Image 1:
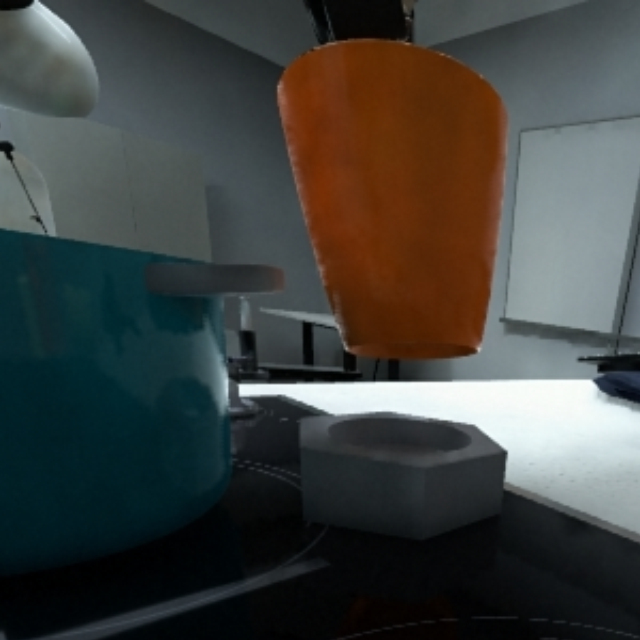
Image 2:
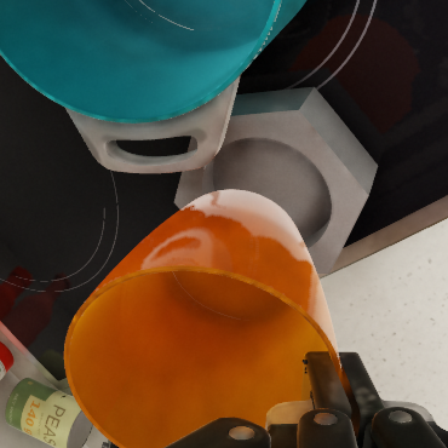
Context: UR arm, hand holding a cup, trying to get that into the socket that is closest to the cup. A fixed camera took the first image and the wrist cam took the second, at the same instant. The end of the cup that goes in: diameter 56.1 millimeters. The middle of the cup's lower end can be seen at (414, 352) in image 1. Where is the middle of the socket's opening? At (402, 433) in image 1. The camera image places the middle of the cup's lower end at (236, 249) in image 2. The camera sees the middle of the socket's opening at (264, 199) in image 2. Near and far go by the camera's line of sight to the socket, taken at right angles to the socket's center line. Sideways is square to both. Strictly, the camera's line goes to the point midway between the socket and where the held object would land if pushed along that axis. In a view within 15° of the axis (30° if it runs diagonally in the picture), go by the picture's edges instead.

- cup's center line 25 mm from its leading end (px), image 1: (410, 283)
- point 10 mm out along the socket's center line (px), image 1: (403, 409)
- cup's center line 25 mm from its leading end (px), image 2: (226, 284)
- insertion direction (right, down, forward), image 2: [0.37, -0.52, 0.77]
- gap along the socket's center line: 3.3 cm
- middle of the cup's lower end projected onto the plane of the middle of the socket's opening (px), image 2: (261, 206)
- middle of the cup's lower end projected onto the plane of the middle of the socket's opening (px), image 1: (411, 435)

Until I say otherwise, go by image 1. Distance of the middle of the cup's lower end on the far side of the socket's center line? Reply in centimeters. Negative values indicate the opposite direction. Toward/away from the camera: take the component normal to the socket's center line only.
-0.1

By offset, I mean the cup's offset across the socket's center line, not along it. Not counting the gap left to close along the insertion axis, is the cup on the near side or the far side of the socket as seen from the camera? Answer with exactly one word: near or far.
near

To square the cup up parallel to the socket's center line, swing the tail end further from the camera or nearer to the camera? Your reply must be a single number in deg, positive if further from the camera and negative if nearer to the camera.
-12

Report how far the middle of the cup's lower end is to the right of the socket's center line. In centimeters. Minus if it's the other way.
0.4

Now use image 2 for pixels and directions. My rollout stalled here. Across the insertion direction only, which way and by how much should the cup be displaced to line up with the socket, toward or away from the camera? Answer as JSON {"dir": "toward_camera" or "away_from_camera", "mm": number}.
{"dir": "toward_camera", "mm": 4}

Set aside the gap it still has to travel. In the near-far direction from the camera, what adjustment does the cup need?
Move it nearer the camera.
